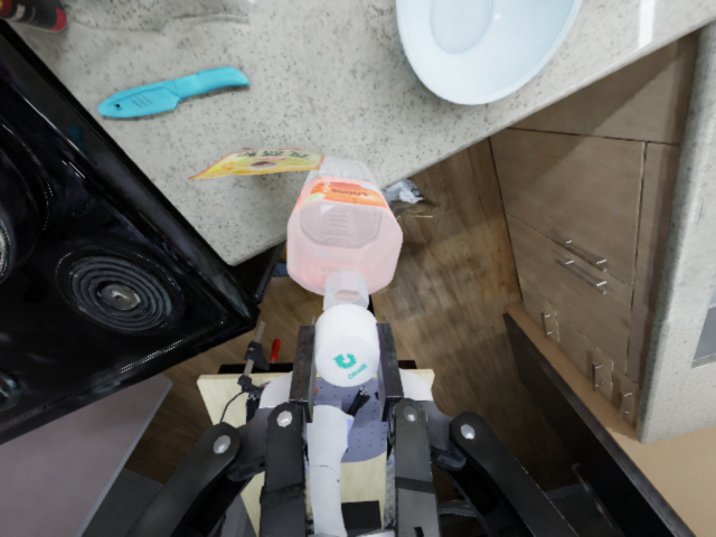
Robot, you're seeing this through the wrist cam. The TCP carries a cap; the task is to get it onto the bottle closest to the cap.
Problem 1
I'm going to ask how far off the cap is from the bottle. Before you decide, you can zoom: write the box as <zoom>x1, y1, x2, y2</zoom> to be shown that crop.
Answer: <zoom>290, 230, 450, 390</zoom>
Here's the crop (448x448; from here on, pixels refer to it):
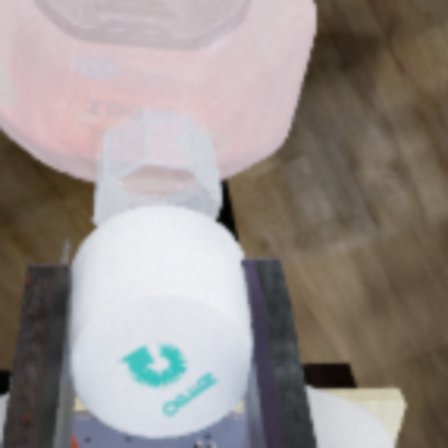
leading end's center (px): [159, 281]
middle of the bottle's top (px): [158, 210]
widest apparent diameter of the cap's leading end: 177 px
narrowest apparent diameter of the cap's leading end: 145 px
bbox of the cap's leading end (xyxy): [70, 205, 246, 350]
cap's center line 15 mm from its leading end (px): [161, 334]
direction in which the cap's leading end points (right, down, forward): [-0.06, -0.38, 0.92]
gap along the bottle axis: 20.4 mm
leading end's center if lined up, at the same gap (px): [160, 280]
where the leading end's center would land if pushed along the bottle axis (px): [156, 211]

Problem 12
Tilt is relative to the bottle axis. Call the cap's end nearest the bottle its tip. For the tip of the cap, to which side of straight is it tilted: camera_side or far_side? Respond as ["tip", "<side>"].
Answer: ["tip", "far_side"]

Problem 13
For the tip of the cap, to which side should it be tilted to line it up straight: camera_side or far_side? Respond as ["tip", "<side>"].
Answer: ["tip", "camera_side"]

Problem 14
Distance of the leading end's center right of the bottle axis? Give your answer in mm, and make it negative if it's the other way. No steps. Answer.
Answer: -0.3
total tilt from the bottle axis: 9°
